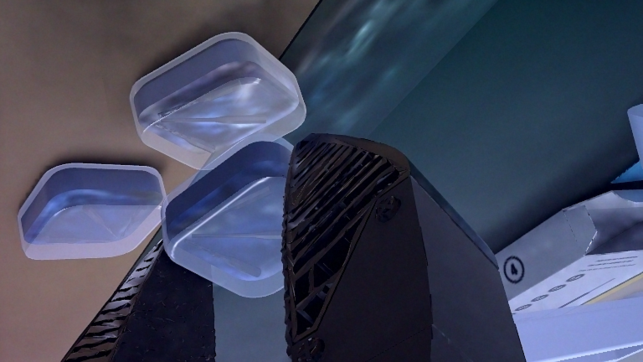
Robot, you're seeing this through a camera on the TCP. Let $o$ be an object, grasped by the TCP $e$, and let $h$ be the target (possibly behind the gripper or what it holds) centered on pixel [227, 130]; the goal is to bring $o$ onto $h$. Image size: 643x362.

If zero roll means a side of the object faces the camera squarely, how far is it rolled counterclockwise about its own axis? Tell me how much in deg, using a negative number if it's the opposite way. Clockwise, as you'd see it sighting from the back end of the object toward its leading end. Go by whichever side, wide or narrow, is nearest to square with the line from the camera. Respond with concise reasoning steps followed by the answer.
Across its leading end, its midline runs from (201, 234) to (312, 156)
Square to the camera, that would run from (181, 212) to (327, 182)
So it's rolled about 34° counterclockwise
Answer: 34
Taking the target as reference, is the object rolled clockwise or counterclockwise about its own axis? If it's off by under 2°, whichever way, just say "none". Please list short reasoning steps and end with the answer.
Across its leading end, its midline runs from (201, 234) to (312, 156)
Matched to the target, that would run from (195, 230) to (317, 161)
So it's rolled about 8° counterclockwise
Answer: counterclockwise
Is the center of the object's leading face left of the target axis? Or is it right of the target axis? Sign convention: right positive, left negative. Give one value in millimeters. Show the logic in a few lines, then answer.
Leading end at (255, 197), target at (227, 130)
Gap along the axis ≈ 20.9 mm
Pushed straight on, it lands at (232, 123)
Its miss has a component of 6.4 px right
Scale that way ≈ 4.04 px/mm
Offset = 6.4 / 4.04 = 1.6 mm
Answer: 1.6
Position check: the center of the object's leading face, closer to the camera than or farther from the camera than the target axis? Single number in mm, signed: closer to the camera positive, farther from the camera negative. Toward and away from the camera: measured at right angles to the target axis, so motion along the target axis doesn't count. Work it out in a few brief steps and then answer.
Leading end at (255, 197), target at (227, 130)
Gap along the axis ≈ 20.9 mm
Pushed straight on, it lands at (232, 123)
Its miss has a component of 6.0 px closer to the camera
Scale that way ≈ 1.96 px/mm
Offset = 6.0 / 1.96 = 3.1 mm
Answer: 3.1
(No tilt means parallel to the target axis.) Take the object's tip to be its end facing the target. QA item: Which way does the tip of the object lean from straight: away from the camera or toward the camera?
The tip leans 18° away from the camera.
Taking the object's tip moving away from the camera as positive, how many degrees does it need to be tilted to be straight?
-18°
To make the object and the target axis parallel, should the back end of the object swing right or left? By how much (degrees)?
right, 4°
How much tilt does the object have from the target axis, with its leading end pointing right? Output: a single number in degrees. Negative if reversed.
4
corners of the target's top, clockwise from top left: (129, 140), (251, 71), (316, 121), (208, 178)
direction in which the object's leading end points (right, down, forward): [-0.20, -0.72, 0.66]
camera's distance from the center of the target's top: 19.4 cm
